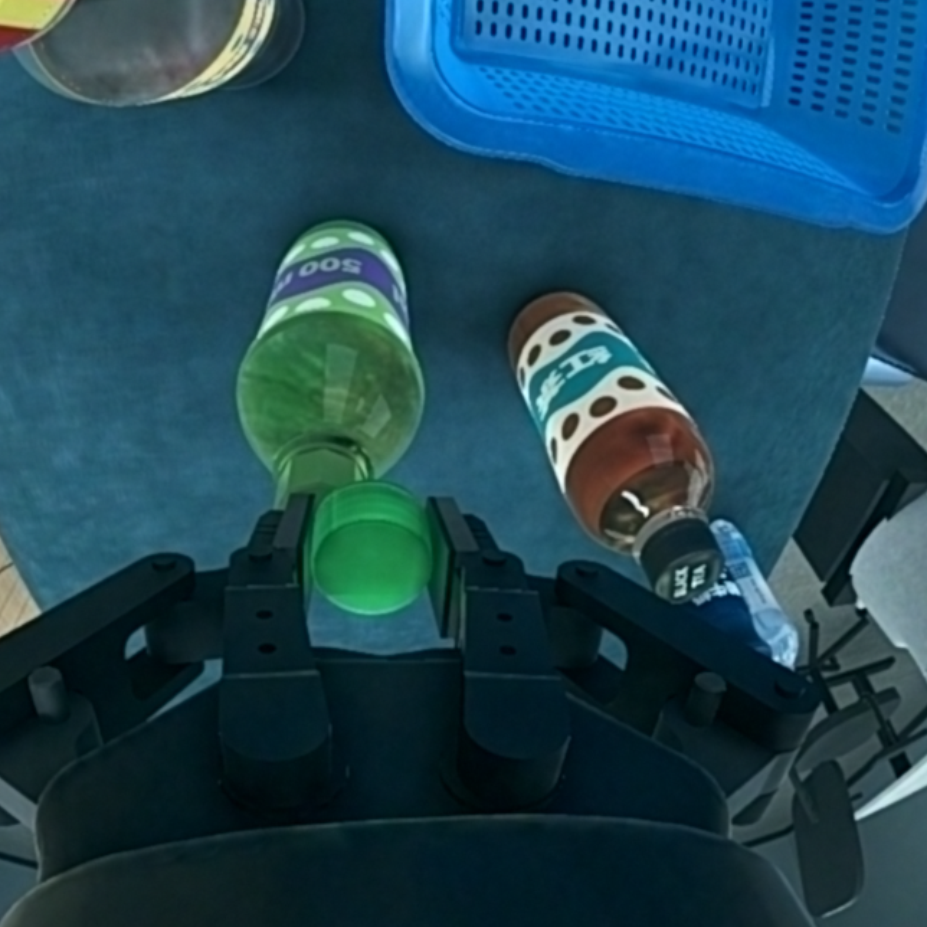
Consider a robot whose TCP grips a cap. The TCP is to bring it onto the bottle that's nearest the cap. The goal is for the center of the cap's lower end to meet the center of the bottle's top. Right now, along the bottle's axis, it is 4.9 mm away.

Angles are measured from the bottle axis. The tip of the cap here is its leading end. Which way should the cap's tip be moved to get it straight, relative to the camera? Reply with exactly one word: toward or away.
toward
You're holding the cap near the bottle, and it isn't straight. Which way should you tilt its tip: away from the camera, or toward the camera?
toward
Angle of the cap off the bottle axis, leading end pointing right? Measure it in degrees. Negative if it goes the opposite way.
1
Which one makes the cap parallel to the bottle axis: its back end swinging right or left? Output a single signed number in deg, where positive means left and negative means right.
-1
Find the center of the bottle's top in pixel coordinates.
[319, 517]
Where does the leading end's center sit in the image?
[371, 530]
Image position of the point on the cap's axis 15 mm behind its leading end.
[371, 562]
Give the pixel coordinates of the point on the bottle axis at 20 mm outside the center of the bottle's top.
[315, 571]
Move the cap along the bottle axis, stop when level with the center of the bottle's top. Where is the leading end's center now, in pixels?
[371, 517]
